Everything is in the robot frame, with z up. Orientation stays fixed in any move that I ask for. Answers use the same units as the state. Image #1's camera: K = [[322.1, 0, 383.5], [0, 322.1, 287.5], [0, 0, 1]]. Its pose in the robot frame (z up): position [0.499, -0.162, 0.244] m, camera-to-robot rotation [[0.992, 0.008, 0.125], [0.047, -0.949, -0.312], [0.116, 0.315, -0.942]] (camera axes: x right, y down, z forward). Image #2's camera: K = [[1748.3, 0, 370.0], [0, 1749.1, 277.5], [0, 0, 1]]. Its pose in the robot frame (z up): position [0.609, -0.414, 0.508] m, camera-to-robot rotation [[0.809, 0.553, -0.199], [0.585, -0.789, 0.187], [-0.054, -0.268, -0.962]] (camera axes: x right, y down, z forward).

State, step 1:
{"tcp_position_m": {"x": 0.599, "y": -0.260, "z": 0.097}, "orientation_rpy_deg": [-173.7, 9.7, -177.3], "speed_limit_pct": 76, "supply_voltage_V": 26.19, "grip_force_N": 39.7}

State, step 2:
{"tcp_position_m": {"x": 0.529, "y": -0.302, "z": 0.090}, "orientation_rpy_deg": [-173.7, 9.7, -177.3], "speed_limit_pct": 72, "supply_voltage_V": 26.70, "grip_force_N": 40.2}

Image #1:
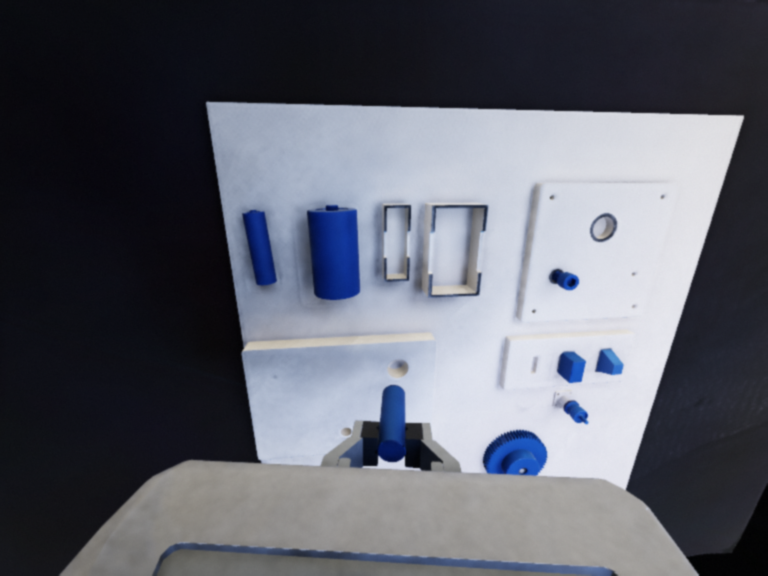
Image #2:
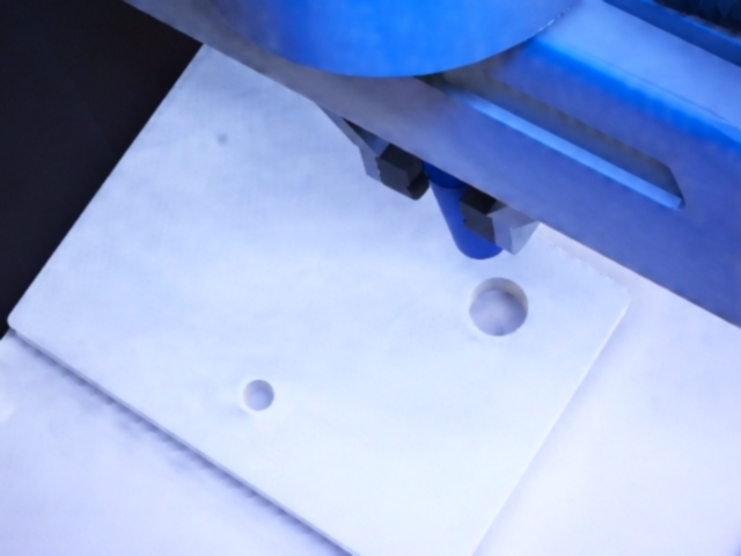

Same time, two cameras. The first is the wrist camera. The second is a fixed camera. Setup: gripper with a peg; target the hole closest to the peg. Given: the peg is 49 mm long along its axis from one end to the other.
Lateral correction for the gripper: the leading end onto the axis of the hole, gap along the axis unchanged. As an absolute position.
{"x": 0.539, "y": -0.308, "z": 0.090}
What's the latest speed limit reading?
72%
